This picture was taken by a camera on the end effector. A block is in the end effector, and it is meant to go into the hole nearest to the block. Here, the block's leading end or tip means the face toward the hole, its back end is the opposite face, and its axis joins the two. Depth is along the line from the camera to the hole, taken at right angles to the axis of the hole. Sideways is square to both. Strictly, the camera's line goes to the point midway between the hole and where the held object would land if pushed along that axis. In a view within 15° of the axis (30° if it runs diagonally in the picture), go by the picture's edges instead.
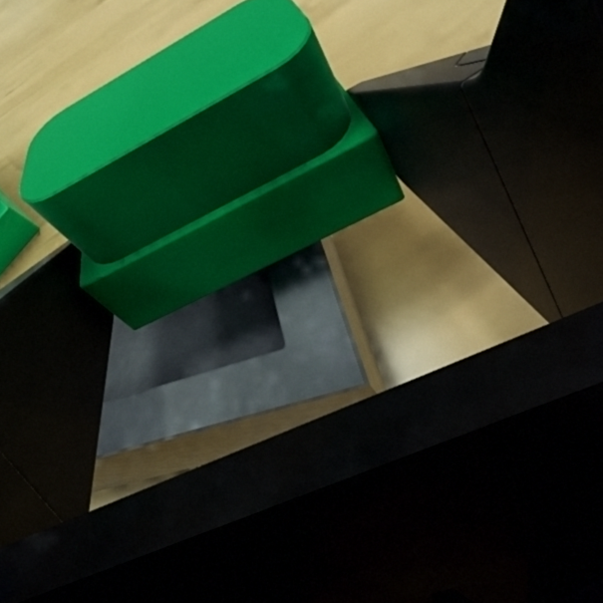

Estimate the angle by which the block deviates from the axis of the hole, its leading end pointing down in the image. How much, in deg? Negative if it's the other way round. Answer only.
3
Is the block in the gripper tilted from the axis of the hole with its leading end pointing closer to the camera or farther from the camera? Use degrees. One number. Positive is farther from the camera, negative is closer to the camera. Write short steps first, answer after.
If it were straight, the block would be seen about 36° from end-on
It's seen about 46° from end-on
Its back end leans 46 - 36 = 10° farther from the camera, so its leading end points closer to the camera
Answer: -10
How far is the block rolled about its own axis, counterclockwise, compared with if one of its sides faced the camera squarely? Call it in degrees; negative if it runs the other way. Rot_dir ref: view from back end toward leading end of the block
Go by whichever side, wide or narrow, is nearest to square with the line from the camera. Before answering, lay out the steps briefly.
Across its leading end, its midline runs from [130, 275] to [372, 151]
Square to the camera, that would run from [134, 299] to [354, 133]
So it's rolled about 14° clockwise
Answer: -14
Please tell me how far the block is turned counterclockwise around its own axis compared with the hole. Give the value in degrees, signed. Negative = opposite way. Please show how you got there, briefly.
Across its leading end, its midline runs from [130, 275] to [372, 151]
Matched to the hole, that would run from [130, 263] to [378, 161]
So it's rolled about 6° counterclockwise
Answer: 6
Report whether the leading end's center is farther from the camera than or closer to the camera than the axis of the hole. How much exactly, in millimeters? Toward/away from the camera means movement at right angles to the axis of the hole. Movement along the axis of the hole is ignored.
Closer, 8.9 mm
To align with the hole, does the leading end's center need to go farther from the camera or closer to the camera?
Farther
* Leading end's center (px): [245, 216]
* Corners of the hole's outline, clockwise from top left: [43, 296], [254, 217], [286, 347], [32, 423]
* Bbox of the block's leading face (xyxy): [128, 113, 406, 332]
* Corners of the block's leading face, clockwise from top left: [128, 229], [344, 113], [406, 198], [132, 332]
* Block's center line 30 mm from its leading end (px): [177, 126]
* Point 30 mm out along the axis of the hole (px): [70, 270]
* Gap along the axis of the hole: 8.6 mm
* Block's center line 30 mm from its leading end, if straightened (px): [186, 141]
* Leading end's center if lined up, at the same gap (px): [127, 306]
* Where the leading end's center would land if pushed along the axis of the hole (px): [258, 232]
